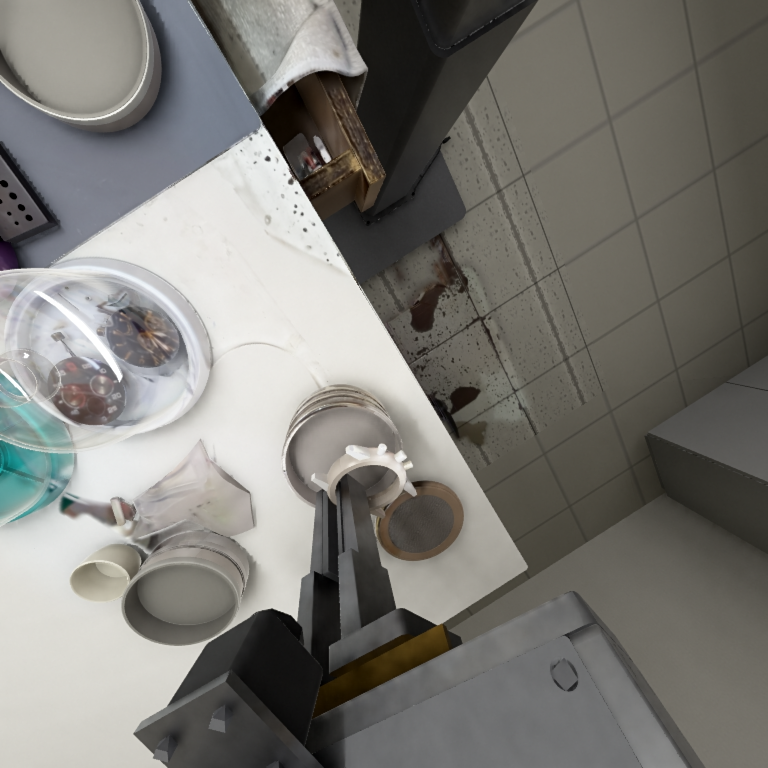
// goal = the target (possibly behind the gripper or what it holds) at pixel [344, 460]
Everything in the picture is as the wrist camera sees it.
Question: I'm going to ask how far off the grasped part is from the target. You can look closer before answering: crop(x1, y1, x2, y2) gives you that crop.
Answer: crop(210, 290, 480, 560)
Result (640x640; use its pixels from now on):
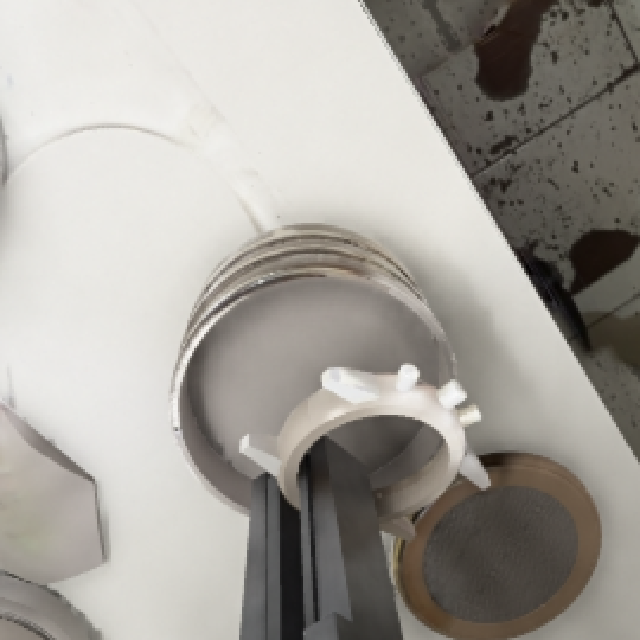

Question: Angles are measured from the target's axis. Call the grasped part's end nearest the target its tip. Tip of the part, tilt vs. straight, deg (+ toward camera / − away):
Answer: 17°

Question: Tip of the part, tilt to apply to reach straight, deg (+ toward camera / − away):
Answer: -17°

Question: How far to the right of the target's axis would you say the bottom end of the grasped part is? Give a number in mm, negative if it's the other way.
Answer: 10.2

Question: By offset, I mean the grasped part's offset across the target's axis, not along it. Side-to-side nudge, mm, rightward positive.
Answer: -10.2 mm
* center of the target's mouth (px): [318, 405]
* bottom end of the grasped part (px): [368, 436]
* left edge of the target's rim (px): [179, 428]
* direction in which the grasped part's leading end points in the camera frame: [-0.19, -0.53, 0.83]
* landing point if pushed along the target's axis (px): [361, 400]
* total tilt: 17°
